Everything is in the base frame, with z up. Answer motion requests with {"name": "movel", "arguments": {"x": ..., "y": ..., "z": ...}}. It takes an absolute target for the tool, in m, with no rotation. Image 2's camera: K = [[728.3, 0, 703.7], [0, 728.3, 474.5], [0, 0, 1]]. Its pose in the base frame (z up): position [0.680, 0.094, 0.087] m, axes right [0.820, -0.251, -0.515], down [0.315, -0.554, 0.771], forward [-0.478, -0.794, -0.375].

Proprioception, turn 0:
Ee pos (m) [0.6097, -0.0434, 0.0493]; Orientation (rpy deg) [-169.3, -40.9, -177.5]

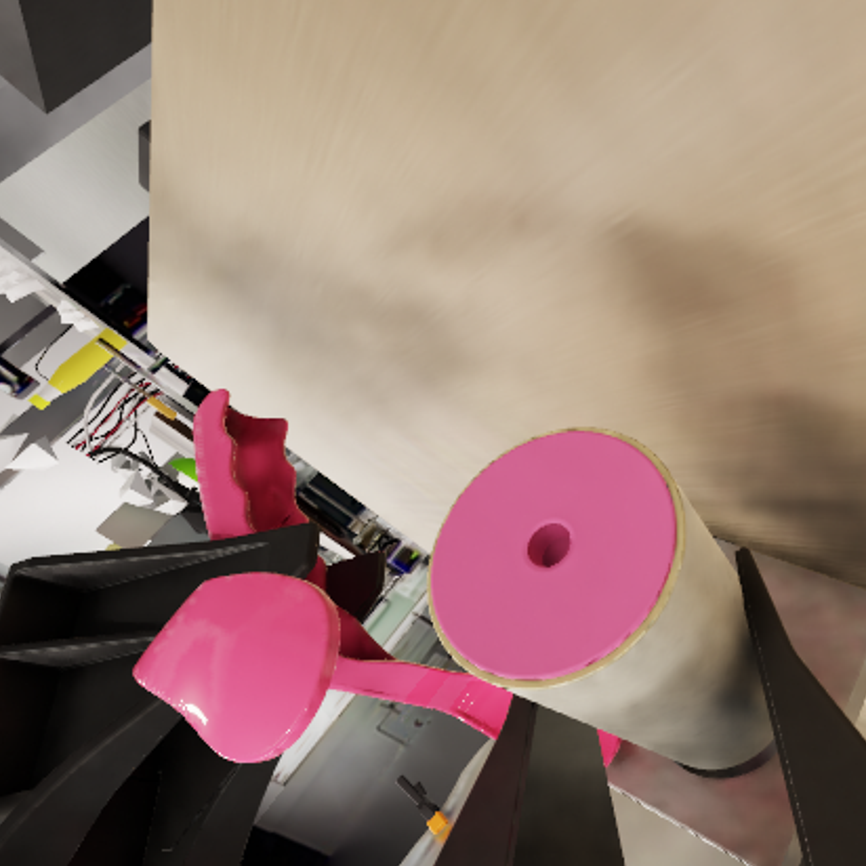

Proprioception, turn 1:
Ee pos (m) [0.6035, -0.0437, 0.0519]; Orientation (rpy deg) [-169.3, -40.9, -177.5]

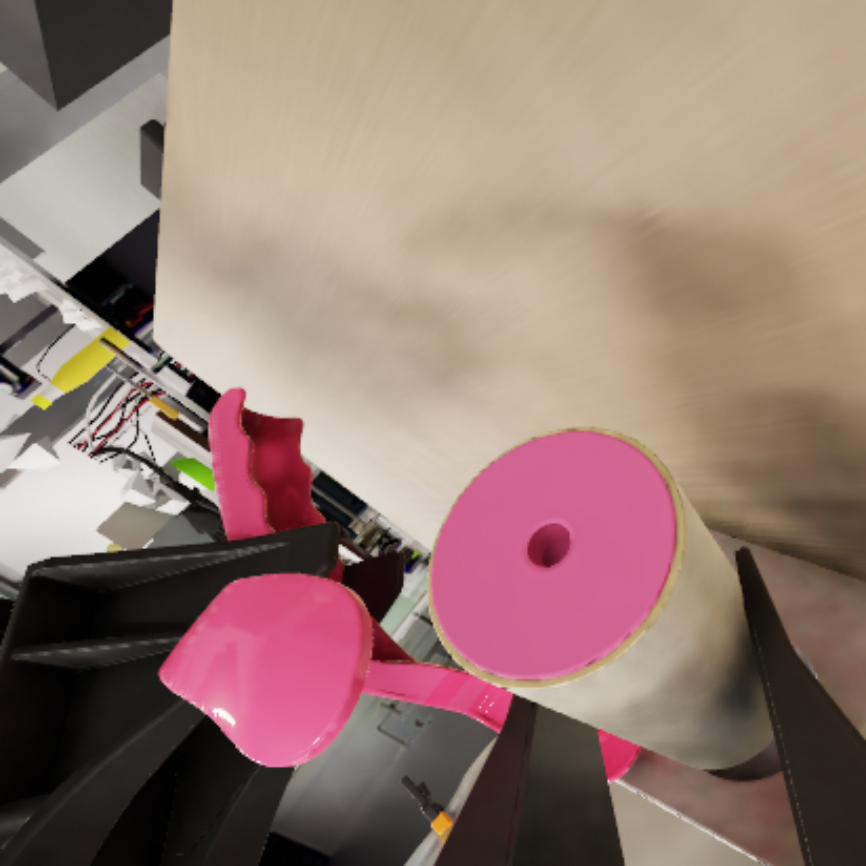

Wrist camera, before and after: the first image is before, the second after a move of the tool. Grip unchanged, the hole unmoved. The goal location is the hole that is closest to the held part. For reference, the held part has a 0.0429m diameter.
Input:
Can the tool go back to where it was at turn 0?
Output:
{"name": "movel", "arguments": {"x": 0.6097, "y": -0.0434, "z": 0.0493}}
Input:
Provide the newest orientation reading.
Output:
[-169.3, -40.9, -177.5]
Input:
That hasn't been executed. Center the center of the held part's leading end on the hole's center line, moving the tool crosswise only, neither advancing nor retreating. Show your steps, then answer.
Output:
Now at [0.6035, -0.0437, 0.0519]
Move by [0.0012, 0.0000, -0.0042]
x: 0.6035 + 0.0012 = 0.6047
y: -0.0437 + 0.0000 = -0.0437
z: 0.0519 - 0.0042 = 0.0477
Final answer: {"name": "movel", "arguments": {"x": 0.6047, "y": -0.0437, "z": 0.0477}}
